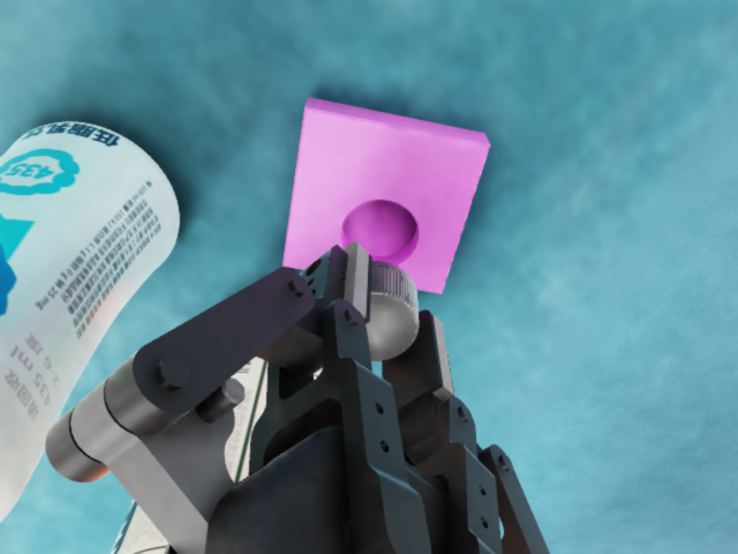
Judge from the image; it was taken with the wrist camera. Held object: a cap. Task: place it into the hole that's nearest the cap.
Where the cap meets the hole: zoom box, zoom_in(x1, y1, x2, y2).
zoom_in(280, 180, 480, 380)
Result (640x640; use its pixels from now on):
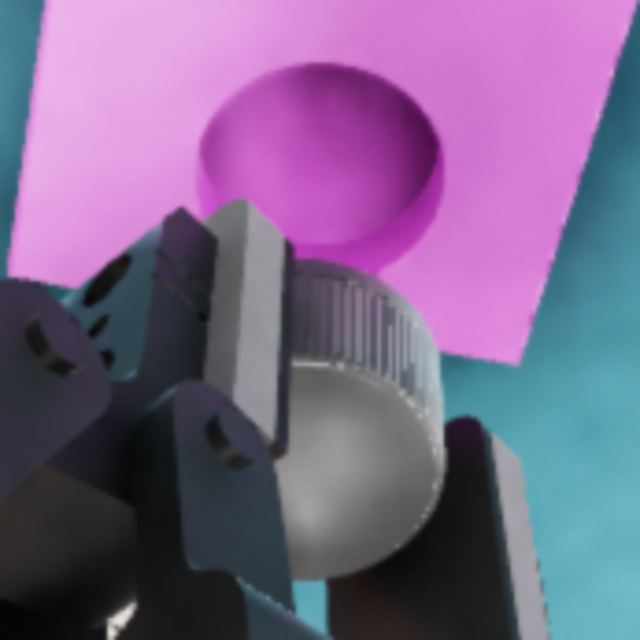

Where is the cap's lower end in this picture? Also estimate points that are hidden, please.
(299, 374)

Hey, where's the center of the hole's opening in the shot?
(319, 177)

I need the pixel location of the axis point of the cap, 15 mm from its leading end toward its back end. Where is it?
(295, 463)

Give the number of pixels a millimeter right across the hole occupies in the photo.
8.0

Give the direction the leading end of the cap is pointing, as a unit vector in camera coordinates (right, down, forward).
[0.03, -0.57, 0.82]

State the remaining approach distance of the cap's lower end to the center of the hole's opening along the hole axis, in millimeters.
39.3 mm

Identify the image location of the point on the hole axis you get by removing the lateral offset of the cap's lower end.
(323, 352)

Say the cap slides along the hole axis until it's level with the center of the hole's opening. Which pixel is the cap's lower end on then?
(299, 197)

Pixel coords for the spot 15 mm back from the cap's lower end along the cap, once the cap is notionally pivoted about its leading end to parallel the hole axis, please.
(299, 458)

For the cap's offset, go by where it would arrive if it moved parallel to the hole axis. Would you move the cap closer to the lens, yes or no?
Yes

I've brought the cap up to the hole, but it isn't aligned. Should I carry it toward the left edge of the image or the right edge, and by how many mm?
The right edge, 2.5 mm

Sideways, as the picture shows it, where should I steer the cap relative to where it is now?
Further right
